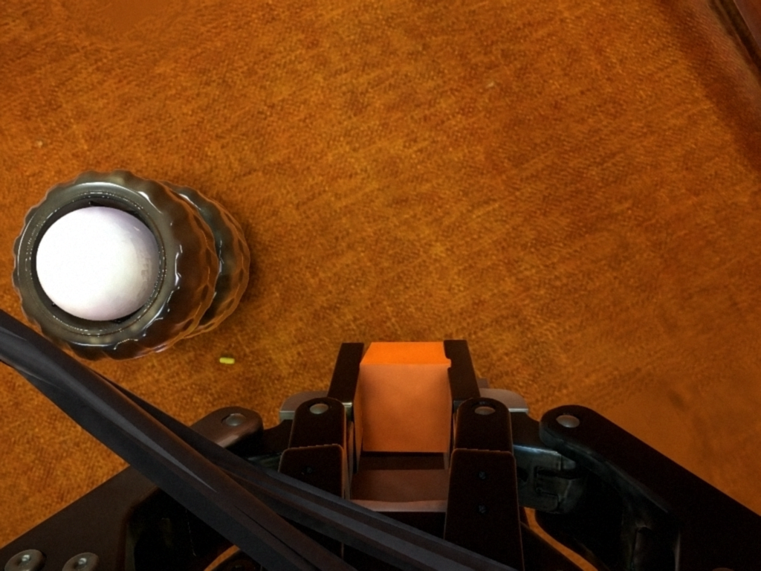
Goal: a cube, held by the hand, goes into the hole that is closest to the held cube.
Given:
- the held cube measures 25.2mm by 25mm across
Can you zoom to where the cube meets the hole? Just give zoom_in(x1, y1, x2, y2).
zoom_in(290, 270, 570, 550)
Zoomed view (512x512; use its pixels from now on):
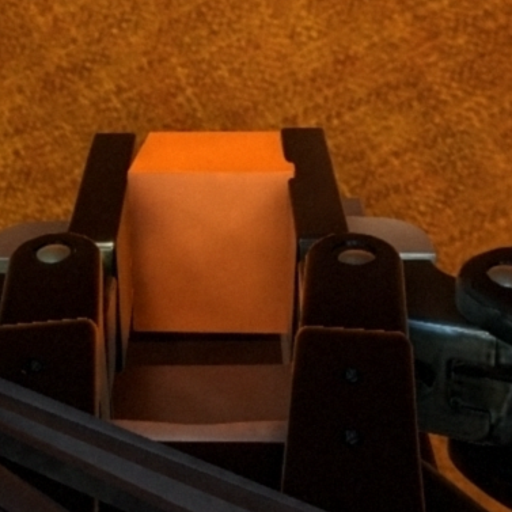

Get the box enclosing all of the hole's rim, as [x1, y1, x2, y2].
[96, 265, 289, 366]

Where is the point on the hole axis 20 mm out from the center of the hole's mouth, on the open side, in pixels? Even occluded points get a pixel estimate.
(189, 201)

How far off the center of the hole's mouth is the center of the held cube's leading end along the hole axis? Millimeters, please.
2.1 mm

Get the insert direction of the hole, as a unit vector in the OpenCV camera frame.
[0.05, 0.96, 0.29]

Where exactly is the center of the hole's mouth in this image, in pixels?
(194, 312)

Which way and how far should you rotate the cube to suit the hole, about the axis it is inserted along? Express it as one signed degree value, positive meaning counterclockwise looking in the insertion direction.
+3°

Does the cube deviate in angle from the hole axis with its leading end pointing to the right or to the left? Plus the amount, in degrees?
0 degrees

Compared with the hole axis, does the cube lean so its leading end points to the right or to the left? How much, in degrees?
0 degrees

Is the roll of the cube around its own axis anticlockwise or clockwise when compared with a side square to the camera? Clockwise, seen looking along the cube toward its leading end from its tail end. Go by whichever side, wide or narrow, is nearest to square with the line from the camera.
Clockwise

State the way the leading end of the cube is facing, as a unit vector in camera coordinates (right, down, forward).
[0.04, 0.99, 0.14]

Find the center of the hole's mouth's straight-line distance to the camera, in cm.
18.1 cm

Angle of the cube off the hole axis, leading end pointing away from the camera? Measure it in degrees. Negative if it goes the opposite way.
-9

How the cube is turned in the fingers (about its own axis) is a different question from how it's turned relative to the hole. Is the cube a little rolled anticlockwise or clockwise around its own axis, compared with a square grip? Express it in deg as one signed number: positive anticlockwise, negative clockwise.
-3

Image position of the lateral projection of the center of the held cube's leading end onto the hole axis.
(194, 300)

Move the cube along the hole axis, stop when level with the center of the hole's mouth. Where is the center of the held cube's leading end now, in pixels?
(220, 312)

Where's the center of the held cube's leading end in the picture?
(220, 300)
